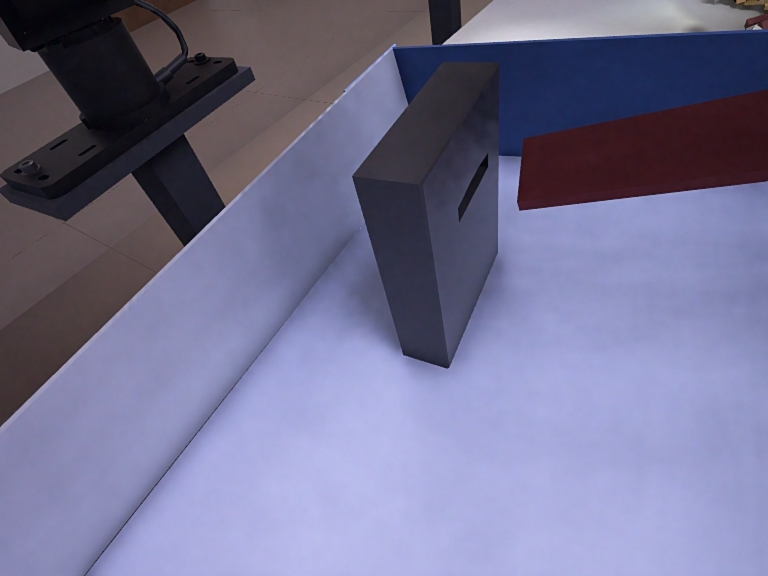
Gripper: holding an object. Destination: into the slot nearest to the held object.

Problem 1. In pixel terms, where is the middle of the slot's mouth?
(474, 184)
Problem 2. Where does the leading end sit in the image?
(521, 173)
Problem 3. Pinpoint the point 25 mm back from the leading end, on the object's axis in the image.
(612, 157)
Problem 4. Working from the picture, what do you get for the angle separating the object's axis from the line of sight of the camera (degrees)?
80°
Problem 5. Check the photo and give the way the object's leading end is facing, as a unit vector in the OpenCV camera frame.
[-0.88, 0.04, 0.48]
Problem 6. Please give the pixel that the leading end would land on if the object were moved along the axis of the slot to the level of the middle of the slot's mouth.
(480, 168)
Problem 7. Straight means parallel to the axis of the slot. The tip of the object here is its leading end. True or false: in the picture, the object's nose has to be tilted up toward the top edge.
True
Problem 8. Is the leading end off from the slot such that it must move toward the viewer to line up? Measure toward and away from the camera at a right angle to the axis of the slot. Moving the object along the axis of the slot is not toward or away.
yes
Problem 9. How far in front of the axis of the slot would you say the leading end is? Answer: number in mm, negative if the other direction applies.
-5.0
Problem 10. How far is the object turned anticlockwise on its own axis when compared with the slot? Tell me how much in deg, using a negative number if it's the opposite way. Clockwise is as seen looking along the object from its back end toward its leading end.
10
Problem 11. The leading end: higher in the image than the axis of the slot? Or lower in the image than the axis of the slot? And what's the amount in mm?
higher, 5.1 mm
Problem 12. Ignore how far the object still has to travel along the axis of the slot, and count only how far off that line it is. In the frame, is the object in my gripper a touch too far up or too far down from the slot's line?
up
